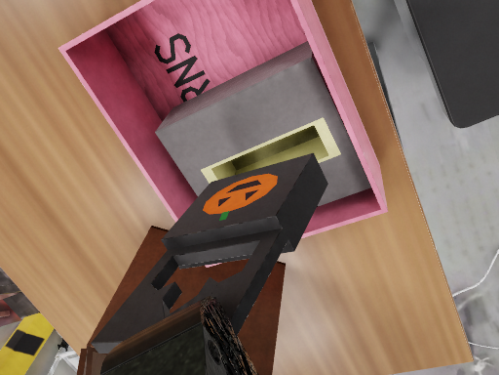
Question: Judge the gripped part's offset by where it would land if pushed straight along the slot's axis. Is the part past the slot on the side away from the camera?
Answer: No
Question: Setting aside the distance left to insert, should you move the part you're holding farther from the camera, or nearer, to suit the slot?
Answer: Farther
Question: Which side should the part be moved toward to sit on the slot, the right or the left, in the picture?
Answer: left
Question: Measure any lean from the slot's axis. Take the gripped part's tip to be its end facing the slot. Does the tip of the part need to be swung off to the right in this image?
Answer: No.
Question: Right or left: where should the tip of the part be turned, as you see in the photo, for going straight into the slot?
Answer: left
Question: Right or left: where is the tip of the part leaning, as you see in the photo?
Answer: right
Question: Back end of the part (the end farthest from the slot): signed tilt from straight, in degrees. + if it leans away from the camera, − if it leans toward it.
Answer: 6°
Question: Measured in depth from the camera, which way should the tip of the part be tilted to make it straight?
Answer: Away from the camera
